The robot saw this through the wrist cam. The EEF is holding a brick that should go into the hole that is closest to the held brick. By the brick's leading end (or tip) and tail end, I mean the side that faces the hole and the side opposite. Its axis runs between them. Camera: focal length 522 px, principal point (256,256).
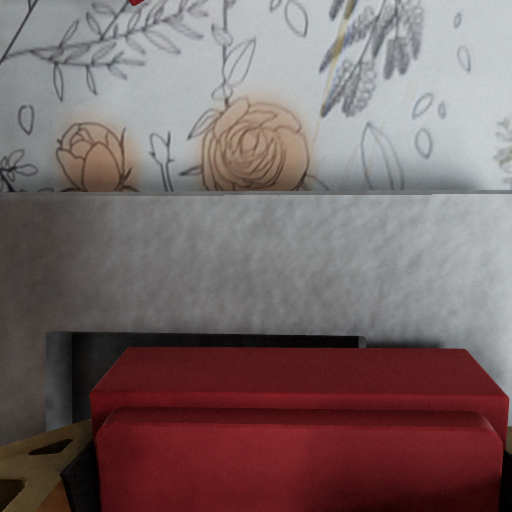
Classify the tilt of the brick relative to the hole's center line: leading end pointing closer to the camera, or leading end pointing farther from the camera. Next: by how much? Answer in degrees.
Closer, 9°
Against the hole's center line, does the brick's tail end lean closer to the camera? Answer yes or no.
No
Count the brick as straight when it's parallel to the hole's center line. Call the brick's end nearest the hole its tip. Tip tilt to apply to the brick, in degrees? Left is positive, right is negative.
-3°
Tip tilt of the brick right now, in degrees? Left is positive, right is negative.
+3°
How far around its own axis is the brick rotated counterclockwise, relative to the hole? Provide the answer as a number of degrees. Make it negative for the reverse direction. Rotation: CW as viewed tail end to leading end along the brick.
1
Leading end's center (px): (293,425)
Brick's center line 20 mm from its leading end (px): (294,490)
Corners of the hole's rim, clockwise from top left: (45,331), (366,336), (365,502), (46,490)
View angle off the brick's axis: 29°
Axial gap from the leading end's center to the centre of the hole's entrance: 3.0 mm
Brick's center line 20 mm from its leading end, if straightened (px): (293,469)
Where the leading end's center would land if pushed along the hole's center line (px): (293,420)
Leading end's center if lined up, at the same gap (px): (199,420)
